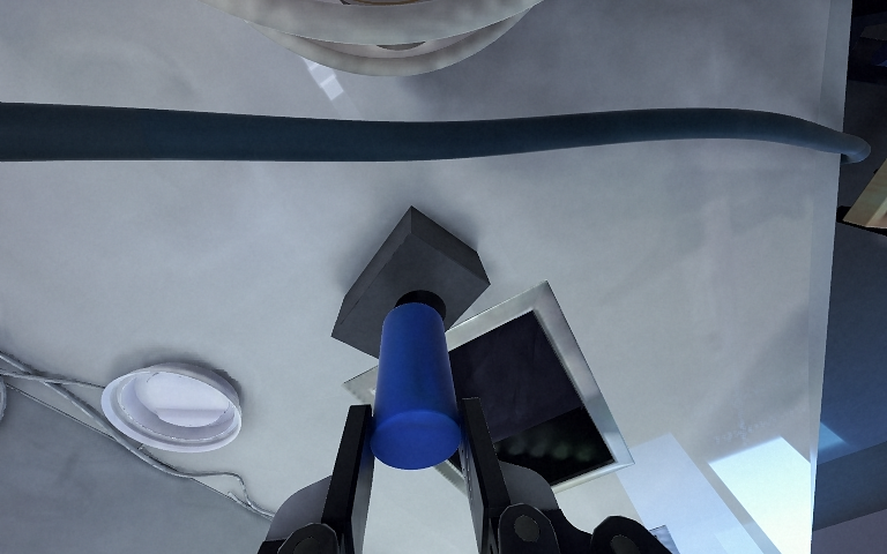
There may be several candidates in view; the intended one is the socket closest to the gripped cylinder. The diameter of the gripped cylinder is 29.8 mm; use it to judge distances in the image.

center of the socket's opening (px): [420, 312]
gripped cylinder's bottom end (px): [413, 328]
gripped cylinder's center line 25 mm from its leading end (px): [414, 363]
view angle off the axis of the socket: 35°
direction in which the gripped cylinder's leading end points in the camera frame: [-0.10, -0.46, 0.88]
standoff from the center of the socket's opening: 27.3 mm
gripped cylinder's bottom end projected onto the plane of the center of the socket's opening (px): [413, 297]
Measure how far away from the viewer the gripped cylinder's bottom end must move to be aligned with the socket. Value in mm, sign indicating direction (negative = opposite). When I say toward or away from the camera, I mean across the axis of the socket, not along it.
+10.3
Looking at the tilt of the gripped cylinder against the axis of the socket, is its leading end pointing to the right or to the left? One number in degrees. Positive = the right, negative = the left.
-1
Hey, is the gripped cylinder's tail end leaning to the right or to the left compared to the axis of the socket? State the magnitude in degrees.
right, 1°
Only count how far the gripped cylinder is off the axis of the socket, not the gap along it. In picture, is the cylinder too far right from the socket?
No
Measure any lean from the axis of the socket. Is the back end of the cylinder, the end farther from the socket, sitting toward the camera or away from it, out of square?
Toward the camera
